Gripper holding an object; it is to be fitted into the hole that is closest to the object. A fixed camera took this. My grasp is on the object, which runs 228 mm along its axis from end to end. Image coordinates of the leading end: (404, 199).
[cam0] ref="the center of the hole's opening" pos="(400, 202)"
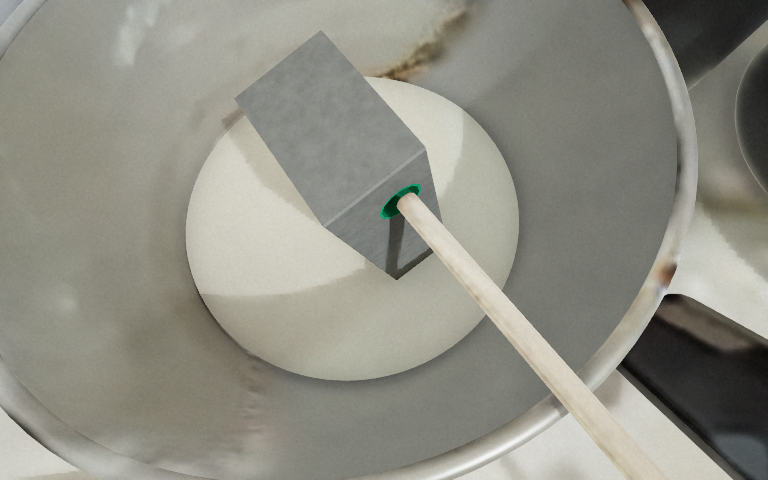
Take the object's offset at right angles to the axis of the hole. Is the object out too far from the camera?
No
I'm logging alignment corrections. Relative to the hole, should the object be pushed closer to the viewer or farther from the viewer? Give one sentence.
It should be pushed farther from the viewer.
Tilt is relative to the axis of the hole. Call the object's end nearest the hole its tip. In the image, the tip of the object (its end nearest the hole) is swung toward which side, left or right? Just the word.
left
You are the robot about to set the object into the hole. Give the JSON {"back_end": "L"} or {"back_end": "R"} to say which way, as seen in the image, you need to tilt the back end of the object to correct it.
{"back_end": "L"}
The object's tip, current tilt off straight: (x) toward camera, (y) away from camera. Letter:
y
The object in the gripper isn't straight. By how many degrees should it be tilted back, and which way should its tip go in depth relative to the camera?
4.6°, tip toward the camera
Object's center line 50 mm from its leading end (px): (574, 396)
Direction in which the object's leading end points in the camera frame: [-0.57, -0.72, 0.39]
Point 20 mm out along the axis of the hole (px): (453, 267)
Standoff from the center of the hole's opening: 1.6 mm
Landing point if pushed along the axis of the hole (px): (400, 194)
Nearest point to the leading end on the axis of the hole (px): (404, 207)
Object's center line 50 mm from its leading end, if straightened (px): (565, 397)
